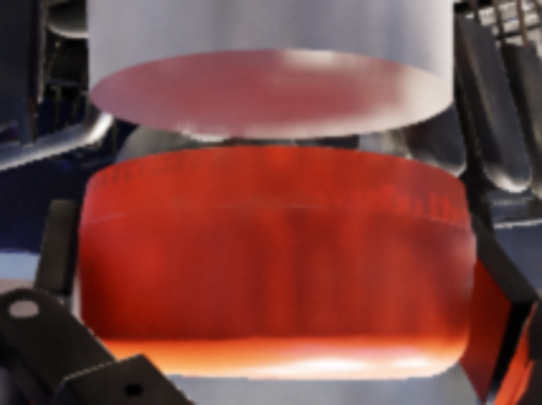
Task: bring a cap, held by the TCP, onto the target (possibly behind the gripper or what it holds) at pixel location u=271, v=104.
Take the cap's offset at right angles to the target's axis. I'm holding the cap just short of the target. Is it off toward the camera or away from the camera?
It's off away from the camera.
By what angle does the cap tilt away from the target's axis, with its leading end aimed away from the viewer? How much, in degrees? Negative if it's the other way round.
4
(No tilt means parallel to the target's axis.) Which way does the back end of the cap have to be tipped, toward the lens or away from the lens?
Away from the lens
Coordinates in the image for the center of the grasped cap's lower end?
[276, 193]
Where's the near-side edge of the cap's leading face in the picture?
[276, 144]
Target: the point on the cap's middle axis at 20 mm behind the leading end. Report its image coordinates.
[274, 298]
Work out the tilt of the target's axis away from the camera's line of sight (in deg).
76°
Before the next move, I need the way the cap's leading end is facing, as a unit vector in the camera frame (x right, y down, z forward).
[0.04, -0.98, 0.21]
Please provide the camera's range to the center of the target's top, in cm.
15.0 cm
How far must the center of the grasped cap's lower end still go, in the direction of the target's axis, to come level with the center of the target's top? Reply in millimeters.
15 mm
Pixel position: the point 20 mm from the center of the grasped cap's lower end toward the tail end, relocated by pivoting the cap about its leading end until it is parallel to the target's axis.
[274, 298]
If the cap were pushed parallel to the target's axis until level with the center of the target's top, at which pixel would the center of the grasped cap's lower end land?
[276, 115]
